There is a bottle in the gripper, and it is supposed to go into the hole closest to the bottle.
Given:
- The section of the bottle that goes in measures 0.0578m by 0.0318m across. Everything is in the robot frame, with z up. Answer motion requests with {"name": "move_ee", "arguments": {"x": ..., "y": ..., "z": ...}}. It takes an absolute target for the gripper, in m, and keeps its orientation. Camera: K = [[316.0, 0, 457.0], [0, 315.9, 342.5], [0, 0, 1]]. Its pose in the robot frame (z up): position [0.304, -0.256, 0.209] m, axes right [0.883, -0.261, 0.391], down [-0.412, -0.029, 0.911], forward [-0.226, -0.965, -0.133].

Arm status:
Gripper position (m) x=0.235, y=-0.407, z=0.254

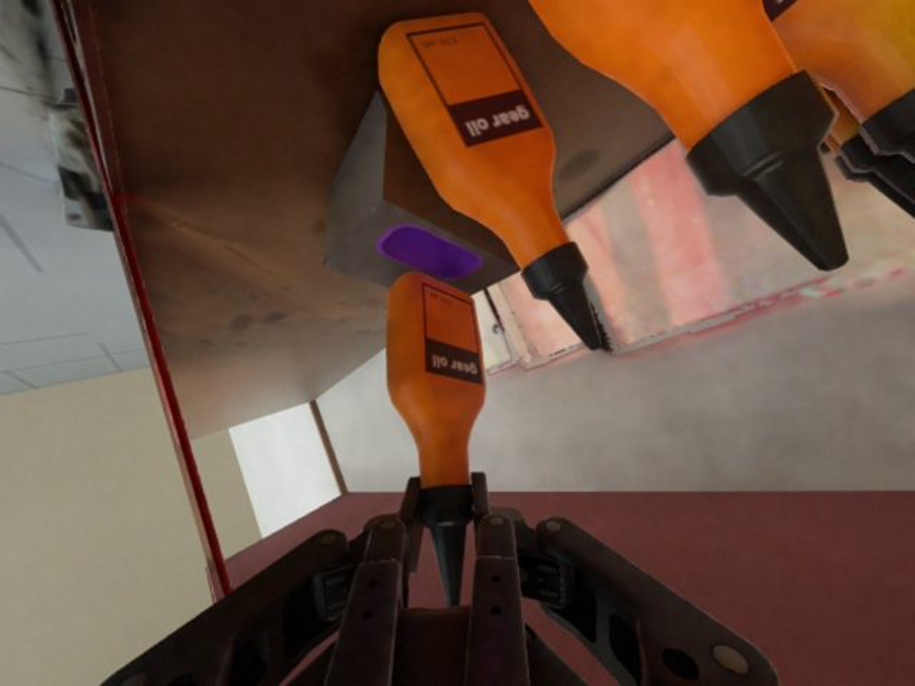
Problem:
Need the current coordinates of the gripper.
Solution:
x=0.235, y=-0.407, z=0.254
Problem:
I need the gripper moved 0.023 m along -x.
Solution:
{"name": "move_ee", "arguments": {"x": 0.212, "y": -0.407, "z": 0.254}}
